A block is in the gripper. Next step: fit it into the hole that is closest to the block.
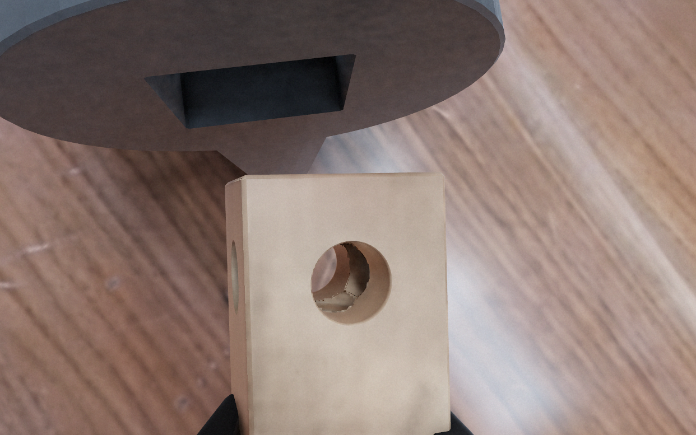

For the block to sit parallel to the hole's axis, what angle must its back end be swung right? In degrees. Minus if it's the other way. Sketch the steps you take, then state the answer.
Leading end at (323, 177)
30 mm back along its center line: (328, 360)
If it were straight, that would be at (348, 363)
The difference has a component of 19.1 px left
At about 6.2 px/mm, that's 19.1 / 6.2 = 3.1 mm
Its back end leans asin(3.1 / 30) = 6° that way, so its leading end points right
Answer: 6
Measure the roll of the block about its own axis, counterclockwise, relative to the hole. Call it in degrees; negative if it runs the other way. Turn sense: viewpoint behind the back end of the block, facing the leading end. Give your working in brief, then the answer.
Across its leading end, its midline runs from (231, 179) to (407, 176)
Matched to the hole, that would run from (231, 180) to (412, 175)
So it's rolled about 11° clockwise
Answer: -11
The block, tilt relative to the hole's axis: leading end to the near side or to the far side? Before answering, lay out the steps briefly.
If it were straight, the block would be seen about 82° from end-on
It's seen about 88° from end-on
Its back end leans 88 - 82 = 6° to the far side, so its leading end points to the near side
Answer: near side
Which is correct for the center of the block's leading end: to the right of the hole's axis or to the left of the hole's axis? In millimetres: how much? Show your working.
Leading end at (323, 177), hole at (259, 96)
Gap along the axis ≈ 15.9 mm
Pushed straight in, it lands at (310, 83)
Its miss has a component of 52.1 px right
Scale that way ≈ 5.96 px/mm
Offset = 52.1 / 5.96 = 8.7 mm
Answer: 8.7 mm right
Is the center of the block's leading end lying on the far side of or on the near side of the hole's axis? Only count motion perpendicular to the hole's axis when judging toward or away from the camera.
near side
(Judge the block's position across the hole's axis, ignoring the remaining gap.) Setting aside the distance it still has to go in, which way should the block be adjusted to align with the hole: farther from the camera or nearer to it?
Farther
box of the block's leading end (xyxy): [224, 171, 446, 182]
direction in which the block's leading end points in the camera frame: [-0.03, -1.00, -0.02]
